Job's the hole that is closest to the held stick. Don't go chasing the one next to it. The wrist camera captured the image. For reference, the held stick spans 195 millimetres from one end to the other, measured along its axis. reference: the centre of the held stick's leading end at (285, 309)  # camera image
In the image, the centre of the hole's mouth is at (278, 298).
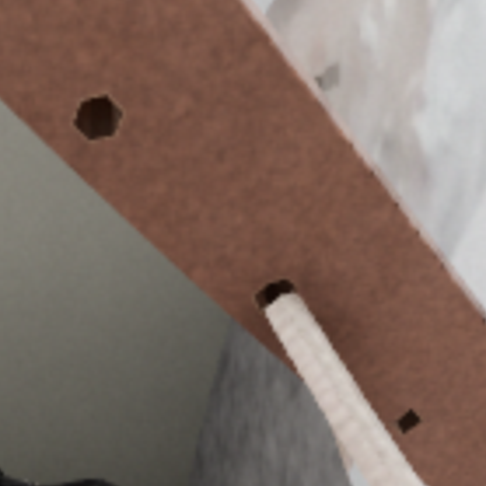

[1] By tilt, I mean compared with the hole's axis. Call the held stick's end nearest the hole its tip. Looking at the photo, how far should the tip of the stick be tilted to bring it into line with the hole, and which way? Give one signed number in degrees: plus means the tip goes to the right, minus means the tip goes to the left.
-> 7°

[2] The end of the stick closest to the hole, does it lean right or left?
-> It leans left.

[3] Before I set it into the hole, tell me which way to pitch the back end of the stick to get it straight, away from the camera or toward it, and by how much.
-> Toward the camera by 5°

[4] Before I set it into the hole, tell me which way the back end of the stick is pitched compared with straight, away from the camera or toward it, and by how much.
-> Away from the camera by 5°
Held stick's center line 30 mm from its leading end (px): (362, 435)
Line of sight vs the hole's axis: 38°
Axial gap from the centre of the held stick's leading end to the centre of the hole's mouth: 0.004 m
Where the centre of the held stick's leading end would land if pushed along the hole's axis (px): (280, 296)
